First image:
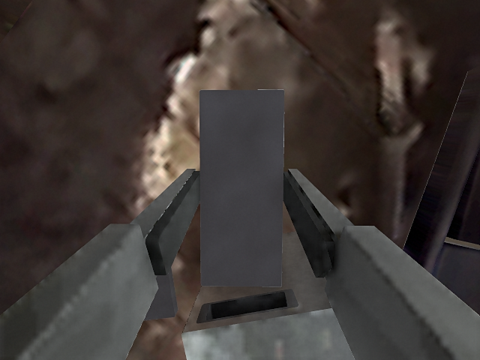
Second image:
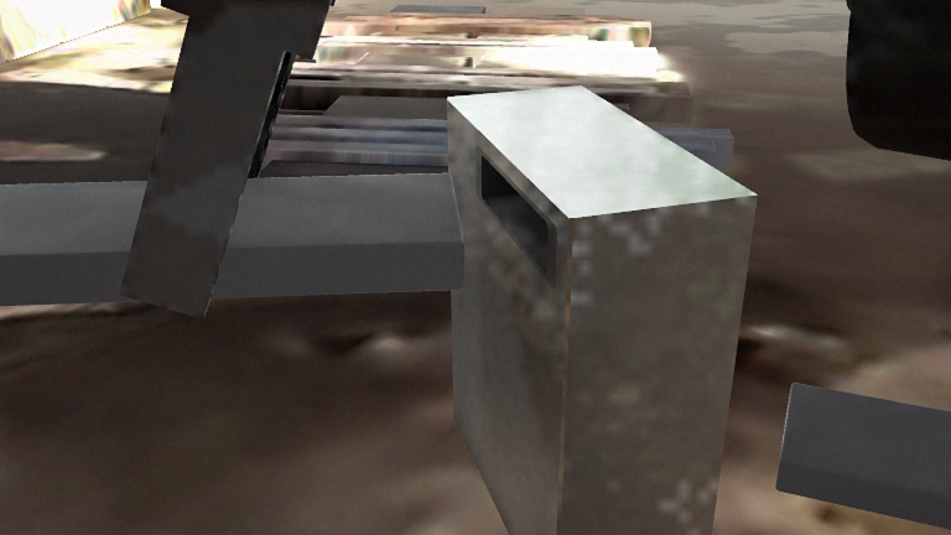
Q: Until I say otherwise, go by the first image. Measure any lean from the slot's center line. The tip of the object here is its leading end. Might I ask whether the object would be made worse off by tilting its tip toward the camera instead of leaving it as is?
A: No
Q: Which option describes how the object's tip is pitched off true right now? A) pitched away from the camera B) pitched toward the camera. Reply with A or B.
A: A
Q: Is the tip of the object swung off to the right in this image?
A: No.
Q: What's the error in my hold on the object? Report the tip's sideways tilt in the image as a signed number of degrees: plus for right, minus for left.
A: -11.7°
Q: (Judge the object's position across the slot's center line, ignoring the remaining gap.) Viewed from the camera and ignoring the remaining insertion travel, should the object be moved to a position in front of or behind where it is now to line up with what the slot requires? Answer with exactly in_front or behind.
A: in_front
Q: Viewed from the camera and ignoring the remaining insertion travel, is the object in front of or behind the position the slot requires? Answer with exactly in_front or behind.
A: behind
